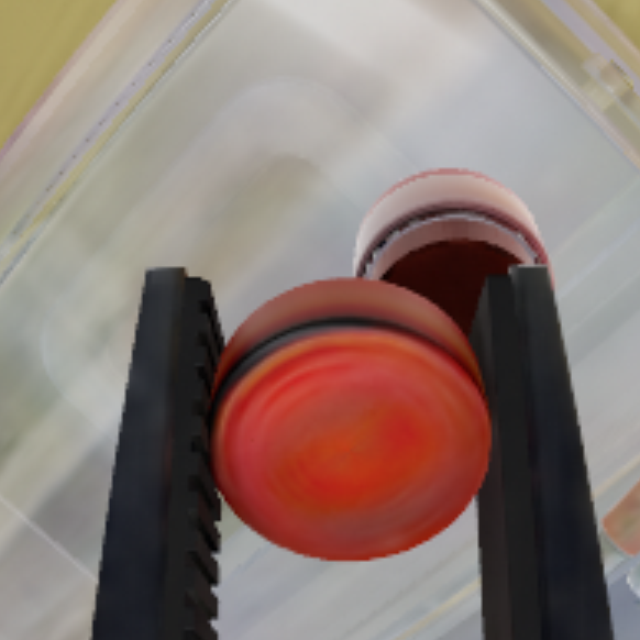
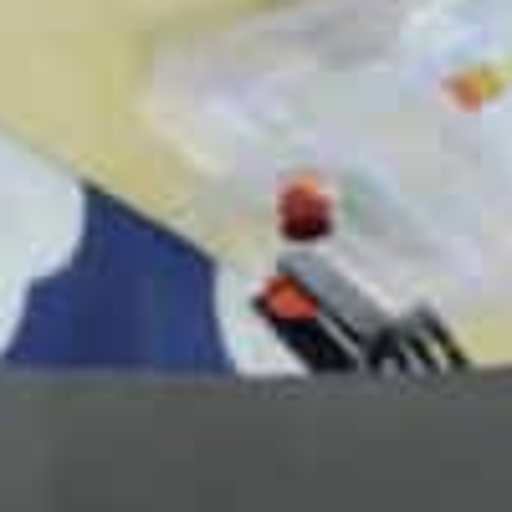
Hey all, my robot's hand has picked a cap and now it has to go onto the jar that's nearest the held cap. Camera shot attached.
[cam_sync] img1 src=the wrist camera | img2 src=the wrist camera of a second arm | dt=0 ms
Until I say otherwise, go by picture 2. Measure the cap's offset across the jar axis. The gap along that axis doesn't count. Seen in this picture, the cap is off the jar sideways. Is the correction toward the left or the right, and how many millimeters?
Toward the right, 6.8 mm
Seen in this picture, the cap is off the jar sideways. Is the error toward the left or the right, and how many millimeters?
Toward the left, 6.8 mm
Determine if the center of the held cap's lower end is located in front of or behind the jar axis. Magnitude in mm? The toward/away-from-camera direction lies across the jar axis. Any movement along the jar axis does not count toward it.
Behind, 13.8 mm
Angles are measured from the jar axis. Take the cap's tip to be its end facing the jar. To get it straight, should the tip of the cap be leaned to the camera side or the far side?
Lean it 3° to the camera side.
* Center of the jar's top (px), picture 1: (458, 326)
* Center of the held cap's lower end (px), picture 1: (348, 401)
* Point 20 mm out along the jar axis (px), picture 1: (466, 391)
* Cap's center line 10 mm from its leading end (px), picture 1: (348, 444)
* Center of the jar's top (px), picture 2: (306, 229)
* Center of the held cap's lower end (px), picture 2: (297, 283)
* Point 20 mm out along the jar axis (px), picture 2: (309, 261)
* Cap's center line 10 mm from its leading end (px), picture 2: (299, 299)
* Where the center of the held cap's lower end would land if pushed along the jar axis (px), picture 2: (294, 243)
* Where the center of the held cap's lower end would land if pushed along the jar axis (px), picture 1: (355, 315)
